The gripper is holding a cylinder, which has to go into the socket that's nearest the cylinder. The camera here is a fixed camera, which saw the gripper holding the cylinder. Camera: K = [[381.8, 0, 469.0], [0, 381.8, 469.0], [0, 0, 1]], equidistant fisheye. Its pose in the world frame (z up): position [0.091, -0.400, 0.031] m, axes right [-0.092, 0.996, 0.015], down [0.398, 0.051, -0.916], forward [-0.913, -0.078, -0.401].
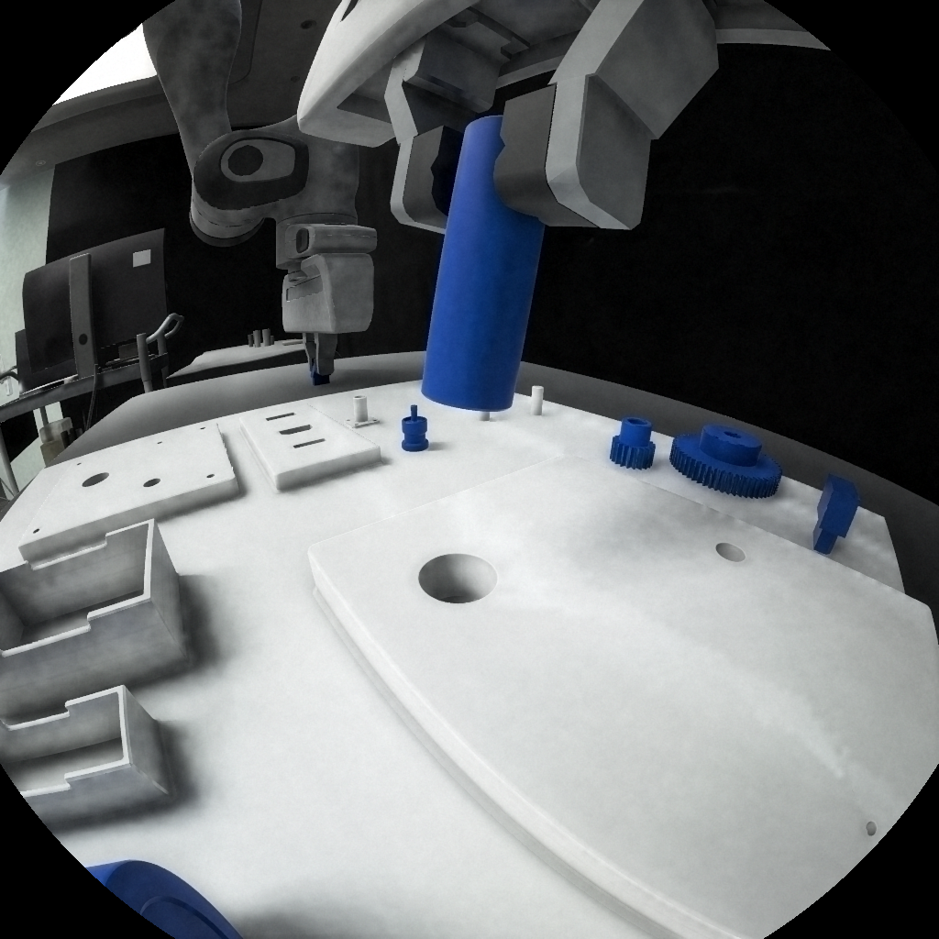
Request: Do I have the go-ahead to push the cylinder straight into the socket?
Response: Not yet. Tilt the cylinder's rear end 8 degrees left, pivoting on its lower end. Move the cylinder 0.0013 m left and 0.0015 m closer to the camera. Then slide it straight in.

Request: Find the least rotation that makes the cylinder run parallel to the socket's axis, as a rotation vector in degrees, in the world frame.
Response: [8, 2, 0]

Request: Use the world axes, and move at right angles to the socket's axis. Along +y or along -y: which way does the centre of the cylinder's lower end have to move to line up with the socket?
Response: -y

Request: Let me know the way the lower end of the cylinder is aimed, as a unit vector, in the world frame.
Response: [0.04, -0.14, -0.99]

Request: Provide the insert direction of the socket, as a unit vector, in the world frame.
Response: [0.00, 0.00, -1.00]

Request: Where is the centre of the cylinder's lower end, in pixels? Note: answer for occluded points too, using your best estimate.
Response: (466, 399)

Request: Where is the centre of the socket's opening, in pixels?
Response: (458, 576)

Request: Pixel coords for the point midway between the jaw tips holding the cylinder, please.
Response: (495, 226)

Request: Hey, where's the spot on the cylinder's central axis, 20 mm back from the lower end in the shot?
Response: (485, 286)

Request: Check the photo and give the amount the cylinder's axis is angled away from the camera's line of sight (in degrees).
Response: 78

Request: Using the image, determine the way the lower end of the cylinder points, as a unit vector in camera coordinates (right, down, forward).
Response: [-0.16, 0.91, 0.38]

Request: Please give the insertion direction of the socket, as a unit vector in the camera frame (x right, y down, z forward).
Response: [-0.02, 0.92, 0.40]

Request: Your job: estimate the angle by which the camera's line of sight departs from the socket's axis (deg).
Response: 50

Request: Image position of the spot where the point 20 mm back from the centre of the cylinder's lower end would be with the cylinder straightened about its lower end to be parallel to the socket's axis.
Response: (467, 284)

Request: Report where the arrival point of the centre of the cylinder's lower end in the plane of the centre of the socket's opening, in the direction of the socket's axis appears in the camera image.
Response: (464, 571)
